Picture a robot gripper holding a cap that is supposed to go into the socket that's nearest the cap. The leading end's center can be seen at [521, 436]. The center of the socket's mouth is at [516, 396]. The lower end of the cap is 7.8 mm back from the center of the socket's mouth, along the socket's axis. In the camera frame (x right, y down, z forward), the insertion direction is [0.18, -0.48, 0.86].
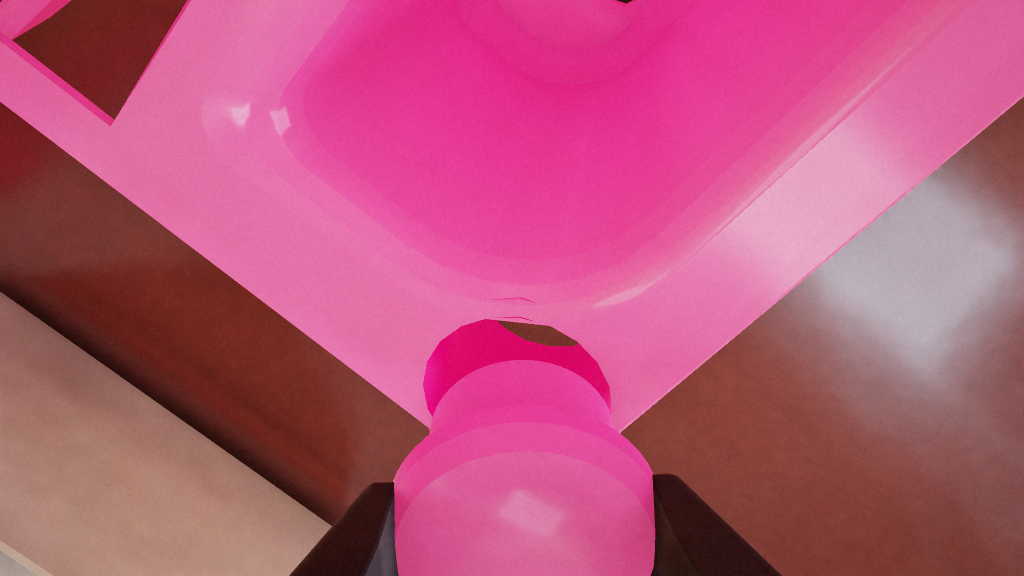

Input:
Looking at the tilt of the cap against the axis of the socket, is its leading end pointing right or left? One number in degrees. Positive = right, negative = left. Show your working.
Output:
Leading end at [521, 436]
20 mm back along its center line: [525, 555]
If it were straight, that would be at [488, 552]
The difference has a component of 35.7 px right
At about 9.67 px/mm, that's 35.7 / 9.67 = 3.7 mm
Its tail end leans asin(3.7 / 20) = 11° that way, so its leading end points left
Answer: -11
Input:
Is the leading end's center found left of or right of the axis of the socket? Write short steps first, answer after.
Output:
Leading end at [521, 436], socket at [516, 396]
Gap along the axis ≈ 7.8 mm
Pushed straight in, it lands at [532, 399]
Its miss has a component of 16.1 px right
Scale that way ≈ 7.92 px/mm
Offset = 16.1 / 7.92 = 2.0 mm
Answer: right
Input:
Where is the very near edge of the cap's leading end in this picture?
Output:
[543, 361]
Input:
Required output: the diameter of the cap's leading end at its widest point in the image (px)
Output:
184 px
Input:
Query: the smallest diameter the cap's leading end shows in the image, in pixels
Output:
147 px
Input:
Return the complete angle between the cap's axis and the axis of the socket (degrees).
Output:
11°
